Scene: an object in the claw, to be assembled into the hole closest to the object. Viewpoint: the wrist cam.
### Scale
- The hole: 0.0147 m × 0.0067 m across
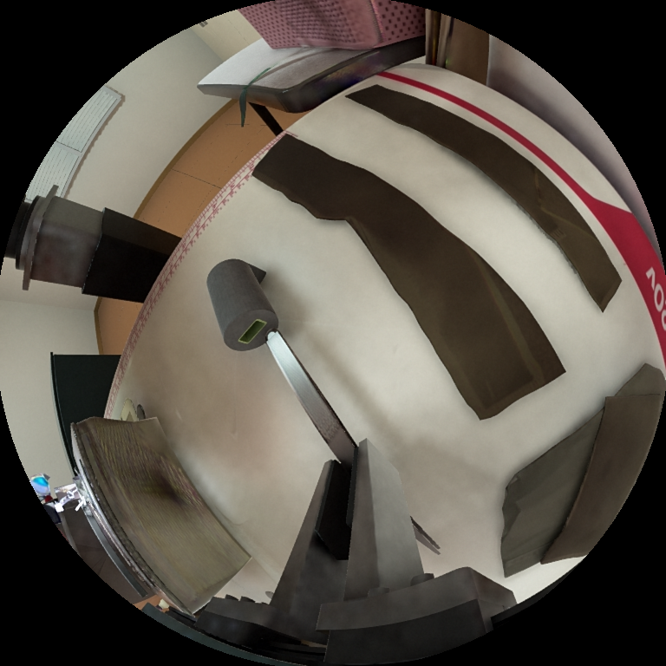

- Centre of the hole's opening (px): (252, 331)
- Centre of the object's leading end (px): (268, 330)
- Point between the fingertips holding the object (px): (361, 469)
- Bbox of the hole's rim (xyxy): [238, 320, 265, 342]
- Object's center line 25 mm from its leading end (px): (293, 370)
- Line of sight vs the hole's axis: 52.0°
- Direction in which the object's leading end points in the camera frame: [-0.57, -0.76, 0.32]
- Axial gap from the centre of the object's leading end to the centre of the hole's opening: 1.3 mm
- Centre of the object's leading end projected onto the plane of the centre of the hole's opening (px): (267, 328)
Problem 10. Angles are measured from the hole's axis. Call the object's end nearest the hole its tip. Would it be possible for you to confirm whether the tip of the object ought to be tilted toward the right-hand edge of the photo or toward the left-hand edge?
It ought to be tilted toward the right-hand edge.
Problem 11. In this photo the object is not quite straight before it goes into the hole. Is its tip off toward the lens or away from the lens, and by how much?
Toward the lens, 8.3°
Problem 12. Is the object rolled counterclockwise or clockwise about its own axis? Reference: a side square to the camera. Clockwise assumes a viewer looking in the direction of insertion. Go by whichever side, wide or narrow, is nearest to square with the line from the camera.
Counterclockwise
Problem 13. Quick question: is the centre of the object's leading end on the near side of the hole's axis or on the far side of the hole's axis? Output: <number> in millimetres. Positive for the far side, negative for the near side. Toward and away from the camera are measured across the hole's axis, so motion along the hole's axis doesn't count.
+3.3
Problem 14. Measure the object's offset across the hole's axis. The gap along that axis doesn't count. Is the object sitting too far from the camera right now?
Yes
